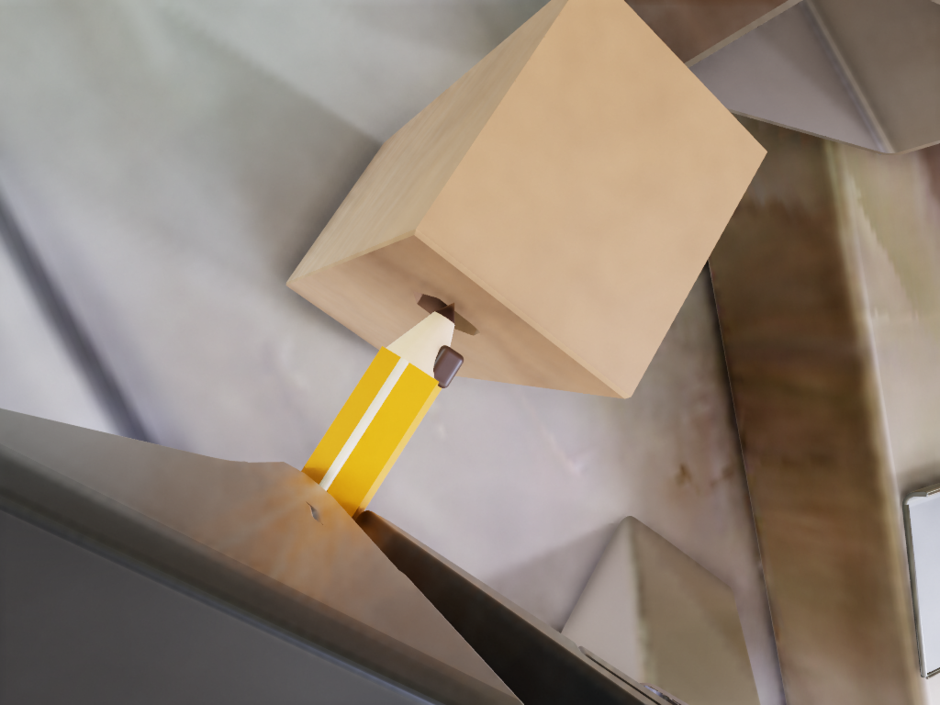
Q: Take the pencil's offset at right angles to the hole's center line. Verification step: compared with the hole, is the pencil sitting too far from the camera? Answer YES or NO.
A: NO
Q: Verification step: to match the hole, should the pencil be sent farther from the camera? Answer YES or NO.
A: YES
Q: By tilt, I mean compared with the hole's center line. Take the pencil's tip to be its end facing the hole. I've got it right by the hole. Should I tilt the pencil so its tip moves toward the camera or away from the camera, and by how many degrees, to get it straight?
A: Tip away from the camera, 7°
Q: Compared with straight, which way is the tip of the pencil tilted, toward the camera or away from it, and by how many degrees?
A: Toward the camera, 7°
